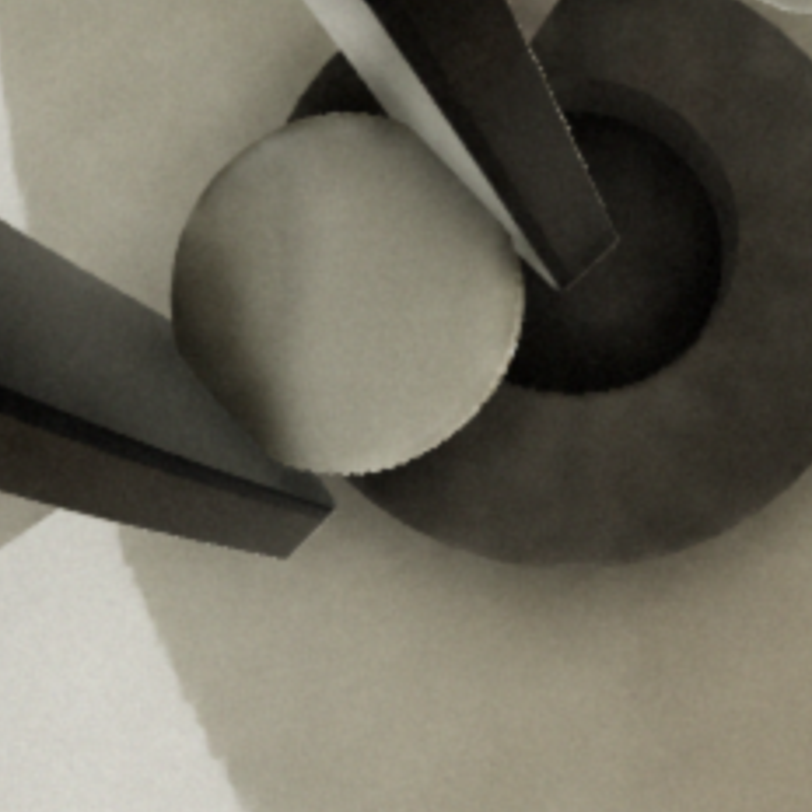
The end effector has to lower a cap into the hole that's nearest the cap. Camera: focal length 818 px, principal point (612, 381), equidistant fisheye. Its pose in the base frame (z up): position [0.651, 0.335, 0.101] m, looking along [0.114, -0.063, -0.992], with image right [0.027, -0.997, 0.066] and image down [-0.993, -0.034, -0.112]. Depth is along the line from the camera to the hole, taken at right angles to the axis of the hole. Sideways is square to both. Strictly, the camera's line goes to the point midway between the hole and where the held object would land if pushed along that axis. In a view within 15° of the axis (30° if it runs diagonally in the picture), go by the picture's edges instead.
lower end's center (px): (367, 299)
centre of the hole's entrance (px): (573, 226)
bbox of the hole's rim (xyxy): [406, 77, 738, 394]
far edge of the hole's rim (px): (514, 86)
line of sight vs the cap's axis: 12°
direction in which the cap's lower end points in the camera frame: [-0.10, -0.05, 0.99]
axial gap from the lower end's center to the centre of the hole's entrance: 5.6 mm
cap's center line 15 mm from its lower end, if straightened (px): (325, 259)
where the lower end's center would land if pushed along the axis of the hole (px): (379, 310)

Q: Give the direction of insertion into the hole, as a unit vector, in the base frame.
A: [0.00, 0.00, -1.00]

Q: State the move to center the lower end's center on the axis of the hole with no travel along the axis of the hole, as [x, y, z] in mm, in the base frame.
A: [9.6, -19.7, 0.0]

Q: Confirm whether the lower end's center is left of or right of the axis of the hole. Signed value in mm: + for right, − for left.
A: -21.9

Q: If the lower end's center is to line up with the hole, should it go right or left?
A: right

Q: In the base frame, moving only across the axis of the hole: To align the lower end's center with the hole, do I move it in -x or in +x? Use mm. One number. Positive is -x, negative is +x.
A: -9.6

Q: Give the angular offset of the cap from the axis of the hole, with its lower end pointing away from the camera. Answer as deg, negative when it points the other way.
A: +9

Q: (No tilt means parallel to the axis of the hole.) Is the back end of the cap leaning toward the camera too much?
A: Yes

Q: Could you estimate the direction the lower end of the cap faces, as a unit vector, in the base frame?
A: [0.16, 0.04, -0.99]

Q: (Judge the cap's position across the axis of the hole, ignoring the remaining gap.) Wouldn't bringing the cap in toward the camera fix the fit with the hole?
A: No

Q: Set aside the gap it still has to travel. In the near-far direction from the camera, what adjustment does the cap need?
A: Move it farther from the camera.
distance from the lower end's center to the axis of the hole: 21.9 mm
